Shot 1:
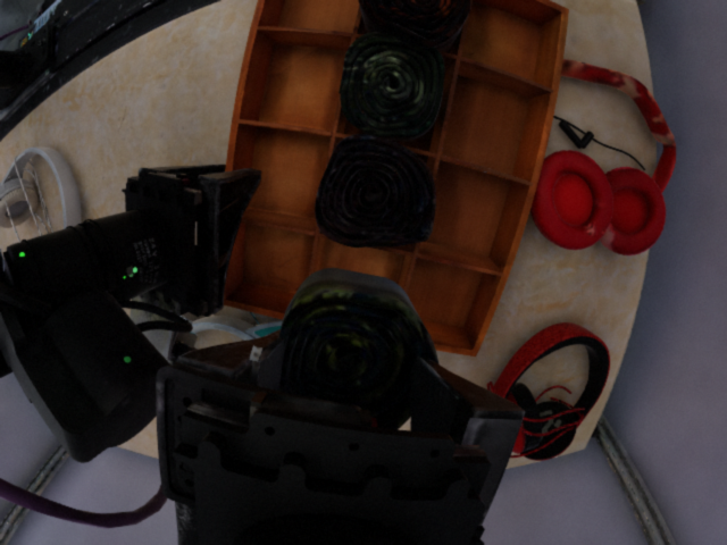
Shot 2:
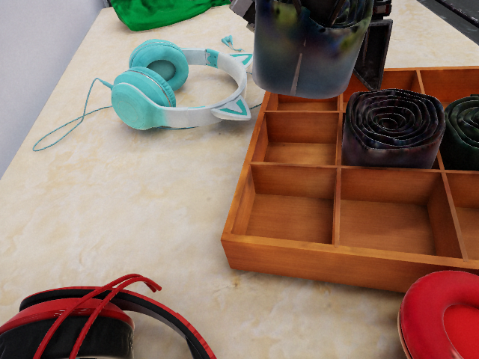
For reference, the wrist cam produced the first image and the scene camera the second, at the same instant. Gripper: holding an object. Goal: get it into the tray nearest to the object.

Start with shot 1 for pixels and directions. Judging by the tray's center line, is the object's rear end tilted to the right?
Yes
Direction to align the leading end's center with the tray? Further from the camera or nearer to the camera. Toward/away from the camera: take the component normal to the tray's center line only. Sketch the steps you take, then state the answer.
Shot 1: leading end at (351, 329), tray at (356, 289)
Shot 2: leading end at (300, 70), tray at (297, 136)
Let g be the gap along the axis, d the offset away from shot 1's camera, and s the offset to the right in shot 1
s ≈ 1.0 mm
In shot 1 it looks 26.9 mm out along the axis: 0.42 g + 0.91 d = 26.9
In shot 2 it looks 56.1 mm out along the axis: 0.77 g + 0.06 d - 0.64 s = 56.1
Solving: g = 74.0 mm, d = -4.6 mm
Answer: Further
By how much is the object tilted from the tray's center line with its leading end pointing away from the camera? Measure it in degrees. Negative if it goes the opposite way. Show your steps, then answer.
If it were straight, the object would be seen about 32° from end-on
It's seen about 21° from end-on
Its rear end leans 32 - 21 = 11° nearer to the camera, so its leading end points further from the camera
Answer: 11
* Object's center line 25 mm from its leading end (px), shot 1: (350, 344)
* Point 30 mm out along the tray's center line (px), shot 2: (296, 112)
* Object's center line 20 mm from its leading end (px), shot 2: (305, 48)
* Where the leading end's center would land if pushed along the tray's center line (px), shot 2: (302, 136)
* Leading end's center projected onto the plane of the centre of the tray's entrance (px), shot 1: (359, 284)
